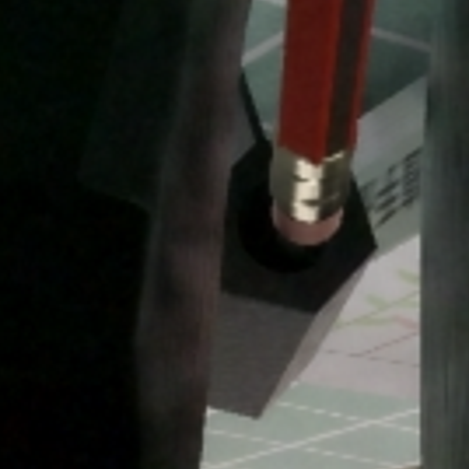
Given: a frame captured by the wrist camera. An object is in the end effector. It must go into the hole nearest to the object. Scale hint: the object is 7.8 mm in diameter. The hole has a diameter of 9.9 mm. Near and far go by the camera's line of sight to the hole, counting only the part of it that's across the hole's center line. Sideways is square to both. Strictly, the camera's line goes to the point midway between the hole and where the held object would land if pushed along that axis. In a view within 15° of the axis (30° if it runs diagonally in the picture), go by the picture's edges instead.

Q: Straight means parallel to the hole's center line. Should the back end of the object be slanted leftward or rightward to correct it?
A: It should be slanted rightward.

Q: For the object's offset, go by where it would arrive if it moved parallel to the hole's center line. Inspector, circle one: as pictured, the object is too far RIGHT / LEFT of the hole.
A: Right

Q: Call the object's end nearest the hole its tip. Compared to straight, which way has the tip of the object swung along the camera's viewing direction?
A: Toward the camera

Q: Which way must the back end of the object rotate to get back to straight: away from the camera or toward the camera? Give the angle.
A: Toward the camera, 8°
